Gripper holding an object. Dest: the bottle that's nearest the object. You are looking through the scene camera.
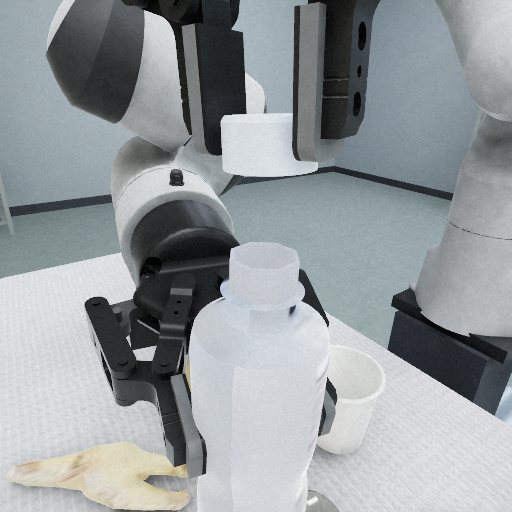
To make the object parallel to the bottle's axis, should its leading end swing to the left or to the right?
Left

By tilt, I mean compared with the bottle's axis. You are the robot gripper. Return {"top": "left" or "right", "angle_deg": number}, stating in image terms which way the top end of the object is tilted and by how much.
{"top": "left", "angle_deg": 3}

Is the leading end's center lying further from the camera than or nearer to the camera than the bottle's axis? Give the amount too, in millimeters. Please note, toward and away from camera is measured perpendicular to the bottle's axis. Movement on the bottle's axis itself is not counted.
Further, 3 mm

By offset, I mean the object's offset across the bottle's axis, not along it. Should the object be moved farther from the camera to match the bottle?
No
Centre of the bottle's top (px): x=264, y=254
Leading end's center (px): x=270, y=168
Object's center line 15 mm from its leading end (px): x=269, y=120
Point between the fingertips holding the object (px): x=266, y=133
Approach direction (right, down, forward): [-0.03, 0.91, 0.41]
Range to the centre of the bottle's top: 13.5 cm
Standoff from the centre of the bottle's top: 30 mm
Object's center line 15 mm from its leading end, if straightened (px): x=272, y=120
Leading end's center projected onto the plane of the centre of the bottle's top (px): x=266, y=251
